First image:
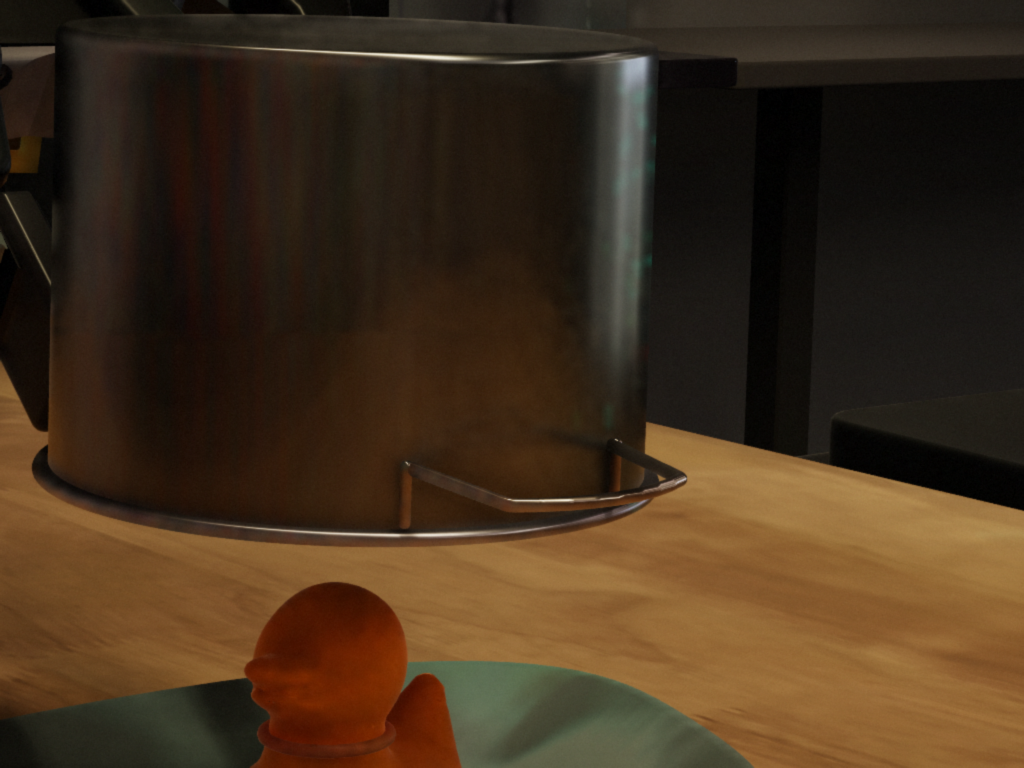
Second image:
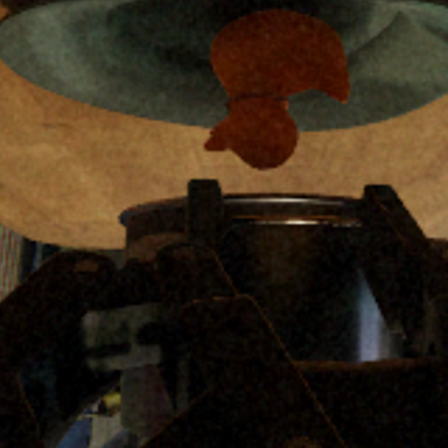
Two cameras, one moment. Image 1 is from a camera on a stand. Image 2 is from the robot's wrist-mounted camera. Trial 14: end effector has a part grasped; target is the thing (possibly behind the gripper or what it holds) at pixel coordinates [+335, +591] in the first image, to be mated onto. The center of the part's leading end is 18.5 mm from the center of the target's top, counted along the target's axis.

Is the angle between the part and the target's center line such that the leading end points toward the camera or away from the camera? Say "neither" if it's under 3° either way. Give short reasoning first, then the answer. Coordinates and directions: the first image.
Leading end at (347, 477)
50 mm back along its center line: (355, 153)
If it were straight, that would be at (352, 152)
The difference has a component of 0.2 px toward the camera
At about 0.6 px/mm, that's 0.2 / 0.6 = 0.3 mm
Its back end leans asin(0.3 / 50) = 0° that way
So: neither

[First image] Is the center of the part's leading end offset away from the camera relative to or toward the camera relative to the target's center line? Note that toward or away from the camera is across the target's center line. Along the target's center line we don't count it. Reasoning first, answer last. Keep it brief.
The first image: leading end at (347, 477), target at (335, 591)
The second image: leading end at (263, 221), target at (263, 165)
Let g be the gap along the axis, d the offset away from the first image's camera, and s the offset to the right in the first image
s ≈ 1.5 mm
In the first image it looks 17.5 mm out along the axis: 0.97 g + 0.23 d = 17.5
In the second image it looks 0.0 mm across the axis (right is positive): 0.63 d + 0.78 s = 0.0
Solving: g = 18.5 mm, d = -1.9 mm
So: Toward

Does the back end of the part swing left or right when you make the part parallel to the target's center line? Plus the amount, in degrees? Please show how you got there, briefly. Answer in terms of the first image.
Leading end at (347, 477)
50 mm back along its center line: (355, 153)
If it were straight, that would be at (352, 152)
The difference has a component of 3.3 px right
At about 6.63 px/mm, that's 3.3 / 6.63 = 0.5 mm
Its back end leans asin(0.5 / 50) = 1° that way, so its leading end points left
So: Left, 1°

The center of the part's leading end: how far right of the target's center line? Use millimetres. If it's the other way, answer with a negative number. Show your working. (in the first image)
Leading end at (347, 477), target at (335, 591)
Gap along the axis ≈ 18.5 mm
Pushed straight on, it lands at (345, 594)
Its miss has a component of 10.0 px right
Scale that way ≈ 6.45 px/mm
Offset = 10.0 / 6.45 = 1.6 mm
So: +1.6
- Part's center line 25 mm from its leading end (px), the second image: (263, 296)
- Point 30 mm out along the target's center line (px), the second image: (263, 254)
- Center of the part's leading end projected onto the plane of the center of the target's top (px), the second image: (263, 167)

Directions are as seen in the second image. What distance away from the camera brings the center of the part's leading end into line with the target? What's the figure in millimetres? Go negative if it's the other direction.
-2.4

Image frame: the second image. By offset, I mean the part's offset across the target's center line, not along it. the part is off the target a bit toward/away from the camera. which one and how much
away, 2.4 mm
